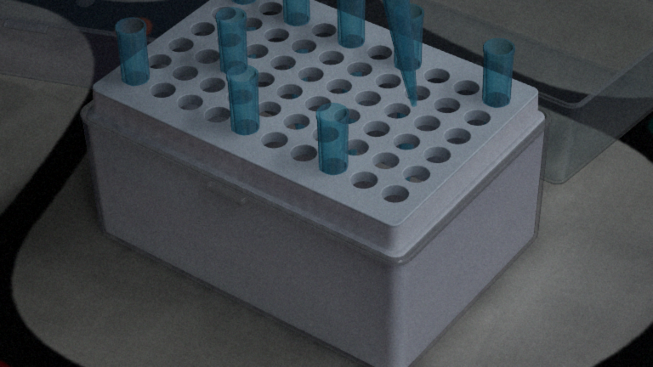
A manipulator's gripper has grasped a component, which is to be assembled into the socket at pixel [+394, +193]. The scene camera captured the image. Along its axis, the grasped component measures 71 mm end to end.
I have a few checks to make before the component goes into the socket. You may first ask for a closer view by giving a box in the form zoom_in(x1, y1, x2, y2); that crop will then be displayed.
zoom_in(260, 0, 520, 260)
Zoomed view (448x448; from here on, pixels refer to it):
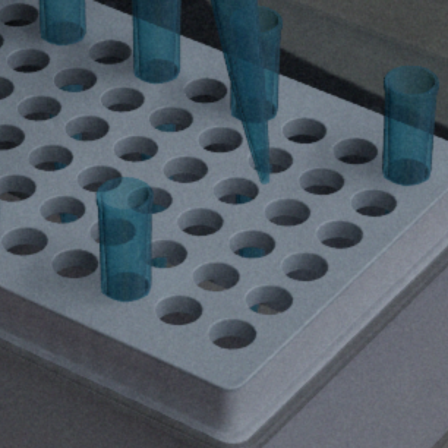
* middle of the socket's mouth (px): (231, 333)
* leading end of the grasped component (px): (265, 180)
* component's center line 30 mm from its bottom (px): (242, 47)
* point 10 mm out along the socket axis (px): (232, 285)
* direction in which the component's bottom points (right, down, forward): [0.15, 0.62, 0.77]
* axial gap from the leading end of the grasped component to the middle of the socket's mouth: 31.0 mm
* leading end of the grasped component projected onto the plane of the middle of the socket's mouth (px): (262, 334)
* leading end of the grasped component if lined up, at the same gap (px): (233, 179)
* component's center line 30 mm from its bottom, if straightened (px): (268, 18)
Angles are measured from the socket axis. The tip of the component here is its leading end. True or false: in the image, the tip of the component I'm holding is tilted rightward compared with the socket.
True
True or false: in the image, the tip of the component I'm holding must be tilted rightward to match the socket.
False
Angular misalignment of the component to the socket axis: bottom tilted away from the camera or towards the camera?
away
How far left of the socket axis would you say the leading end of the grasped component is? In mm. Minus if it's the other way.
-4.9
